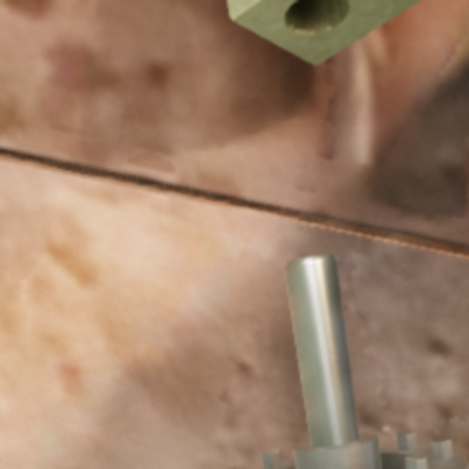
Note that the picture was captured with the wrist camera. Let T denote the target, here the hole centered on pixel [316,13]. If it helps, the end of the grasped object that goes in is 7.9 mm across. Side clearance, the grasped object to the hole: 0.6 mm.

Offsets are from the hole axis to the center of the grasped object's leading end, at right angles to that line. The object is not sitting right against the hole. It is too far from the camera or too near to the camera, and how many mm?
Too far from the camera, by 9.8 mm.
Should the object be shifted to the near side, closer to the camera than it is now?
Yes
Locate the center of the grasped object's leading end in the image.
[309, 257]
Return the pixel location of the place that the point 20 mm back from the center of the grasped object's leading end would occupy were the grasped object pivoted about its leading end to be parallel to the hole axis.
[333, 389]
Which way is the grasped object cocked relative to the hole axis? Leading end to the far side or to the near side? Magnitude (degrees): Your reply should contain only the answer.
16 deg to the near side
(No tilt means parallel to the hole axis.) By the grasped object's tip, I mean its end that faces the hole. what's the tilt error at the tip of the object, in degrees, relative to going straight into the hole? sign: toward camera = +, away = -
+16°
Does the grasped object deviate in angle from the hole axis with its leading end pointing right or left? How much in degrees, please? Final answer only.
3 deg right
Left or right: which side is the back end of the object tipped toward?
Left
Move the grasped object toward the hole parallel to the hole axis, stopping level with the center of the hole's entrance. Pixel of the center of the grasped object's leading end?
[273, 64]
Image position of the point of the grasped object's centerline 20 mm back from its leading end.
[328, 391]
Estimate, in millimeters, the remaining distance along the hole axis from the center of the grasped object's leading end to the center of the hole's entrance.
28.4 mm
